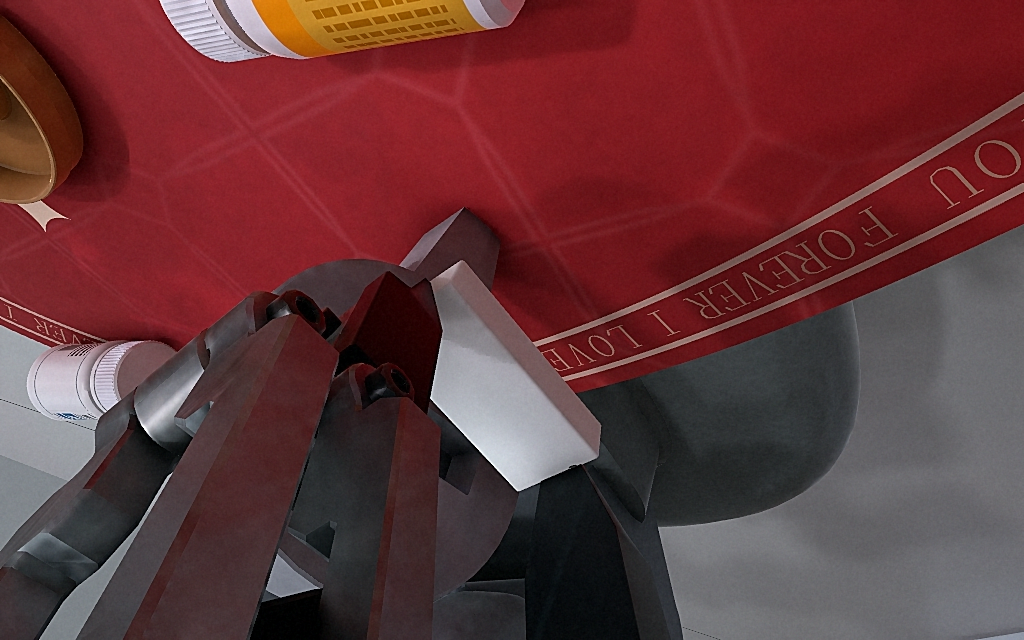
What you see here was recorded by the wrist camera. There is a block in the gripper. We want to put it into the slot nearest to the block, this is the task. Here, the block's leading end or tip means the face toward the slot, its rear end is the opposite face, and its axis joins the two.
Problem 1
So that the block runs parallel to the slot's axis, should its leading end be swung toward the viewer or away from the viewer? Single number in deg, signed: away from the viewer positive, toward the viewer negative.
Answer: 13
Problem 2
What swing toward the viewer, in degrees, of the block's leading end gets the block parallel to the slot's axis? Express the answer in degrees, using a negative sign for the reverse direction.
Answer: -13
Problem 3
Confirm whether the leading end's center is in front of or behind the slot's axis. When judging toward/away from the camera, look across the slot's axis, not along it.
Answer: in front
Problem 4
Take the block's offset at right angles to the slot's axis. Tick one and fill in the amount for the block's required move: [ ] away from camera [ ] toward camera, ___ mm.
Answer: Away from camera, 4 mm
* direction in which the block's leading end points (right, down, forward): [-0.77, 0.46, 0.44]
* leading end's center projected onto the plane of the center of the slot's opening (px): (390, 428)
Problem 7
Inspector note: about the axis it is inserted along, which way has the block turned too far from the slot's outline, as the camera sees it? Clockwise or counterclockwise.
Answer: clockwise
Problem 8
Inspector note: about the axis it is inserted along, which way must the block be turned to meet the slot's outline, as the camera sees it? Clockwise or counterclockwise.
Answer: counterclockwise
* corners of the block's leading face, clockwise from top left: (387, 309), (525, 460), (517, 493), (369, 335)
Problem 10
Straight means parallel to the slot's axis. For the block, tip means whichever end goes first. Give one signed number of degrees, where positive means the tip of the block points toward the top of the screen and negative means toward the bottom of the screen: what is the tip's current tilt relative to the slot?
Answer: -6
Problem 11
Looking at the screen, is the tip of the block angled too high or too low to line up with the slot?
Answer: Too low
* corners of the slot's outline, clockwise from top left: (328, 333), (483, 447), (468, 496), (300, 382)
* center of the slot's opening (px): (400, 418)
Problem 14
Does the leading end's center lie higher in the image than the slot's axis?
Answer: no
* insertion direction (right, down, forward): [-0.69, 0.33, 0.65]
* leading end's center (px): (453, 403)
